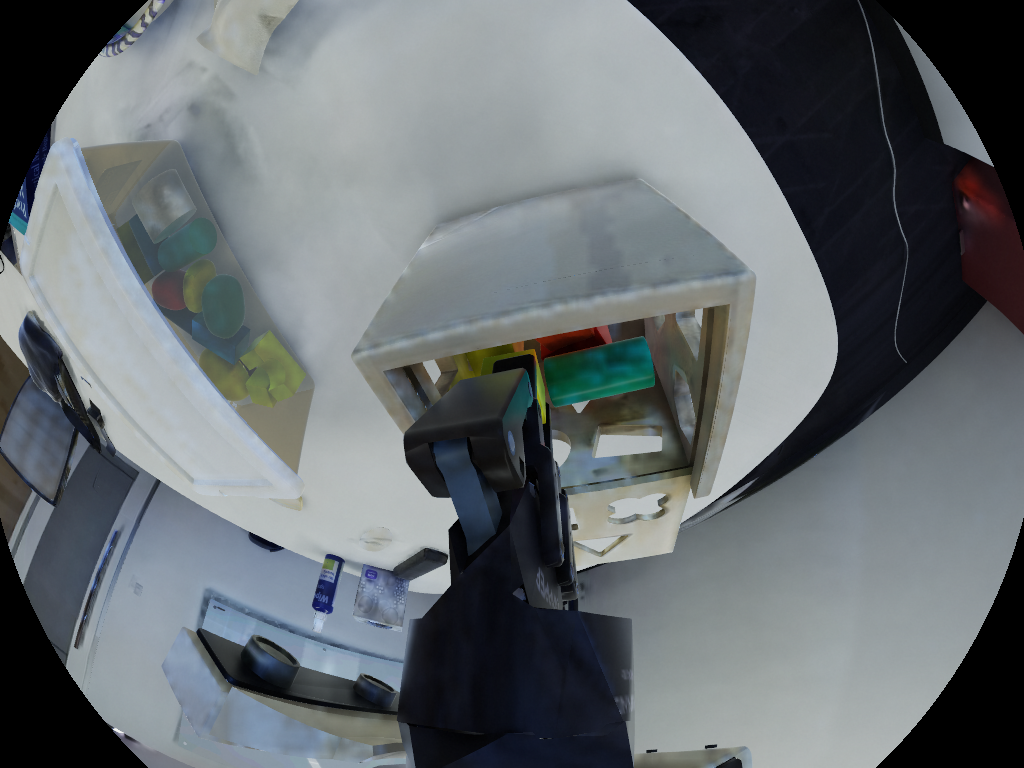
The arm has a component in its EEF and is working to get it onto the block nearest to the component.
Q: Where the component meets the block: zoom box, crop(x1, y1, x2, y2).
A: crop(430, 270, 620, 460)
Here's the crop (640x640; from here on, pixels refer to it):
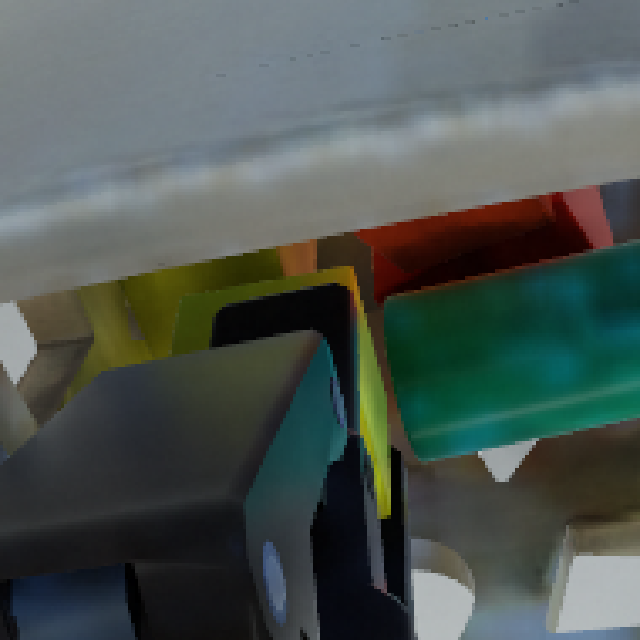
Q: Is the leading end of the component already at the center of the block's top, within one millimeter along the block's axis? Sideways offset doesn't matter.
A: no
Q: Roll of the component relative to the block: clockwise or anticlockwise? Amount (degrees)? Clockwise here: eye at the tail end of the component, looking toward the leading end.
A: clockwise, 2°
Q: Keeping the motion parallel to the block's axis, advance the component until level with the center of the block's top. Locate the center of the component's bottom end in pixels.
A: (288, 310)
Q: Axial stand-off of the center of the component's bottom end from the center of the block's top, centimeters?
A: 1.04 cm
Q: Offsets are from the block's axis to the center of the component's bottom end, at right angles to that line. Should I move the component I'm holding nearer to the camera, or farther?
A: I should move it farther.
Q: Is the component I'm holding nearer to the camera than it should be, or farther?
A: It's nearer than it should be.
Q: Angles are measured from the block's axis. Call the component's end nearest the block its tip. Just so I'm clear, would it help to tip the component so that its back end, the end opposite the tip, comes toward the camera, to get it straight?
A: No
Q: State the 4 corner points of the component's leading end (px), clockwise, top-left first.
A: (177, 295), (352, 262), (387, 399), (226, 426)
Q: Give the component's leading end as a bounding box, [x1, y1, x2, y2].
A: [177, 262, 387, 426]
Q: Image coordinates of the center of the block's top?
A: (215, 317)
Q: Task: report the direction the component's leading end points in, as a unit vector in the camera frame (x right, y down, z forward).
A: [0.04, -0.64, 0.77]
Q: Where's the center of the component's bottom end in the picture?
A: (285, 348)
